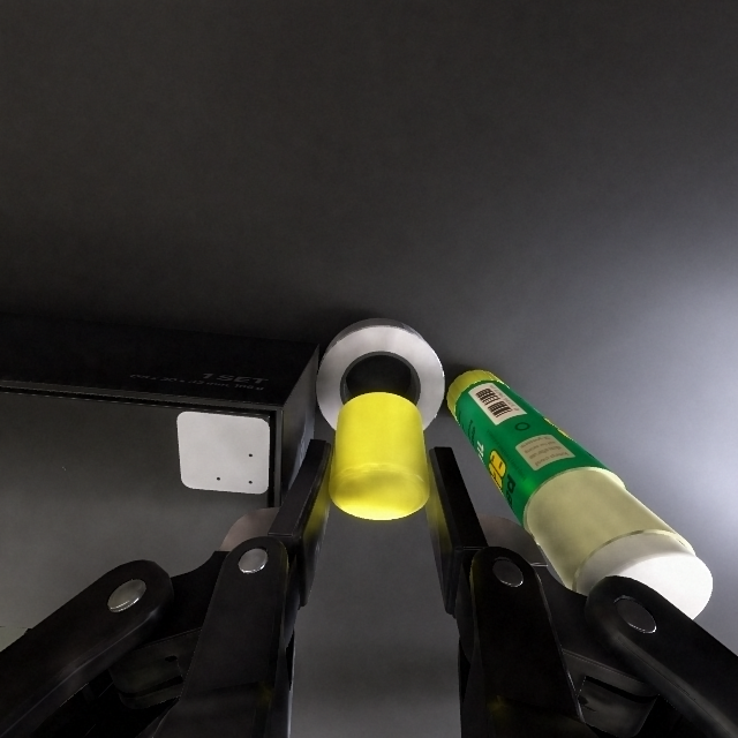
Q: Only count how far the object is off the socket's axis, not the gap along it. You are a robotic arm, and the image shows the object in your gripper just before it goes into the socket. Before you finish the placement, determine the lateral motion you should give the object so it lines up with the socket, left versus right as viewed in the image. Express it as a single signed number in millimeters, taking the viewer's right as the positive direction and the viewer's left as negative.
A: +2.0 mm
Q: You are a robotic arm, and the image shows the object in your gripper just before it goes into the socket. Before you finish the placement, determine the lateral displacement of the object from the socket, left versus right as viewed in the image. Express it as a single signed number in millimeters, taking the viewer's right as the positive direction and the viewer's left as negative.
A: -2.0 mm
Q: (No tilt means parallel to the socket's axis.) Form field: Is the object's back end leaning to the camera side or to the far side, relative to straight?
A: The back end leans 21° to the far side.
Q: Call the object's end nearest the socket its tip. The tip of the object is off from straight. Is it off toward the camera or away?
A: toward
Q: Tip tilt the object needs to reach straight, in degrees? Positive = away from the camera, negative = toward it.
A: +21°
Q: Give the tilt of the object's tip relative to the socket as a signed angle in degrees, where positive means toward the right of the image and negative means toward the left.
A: +5°
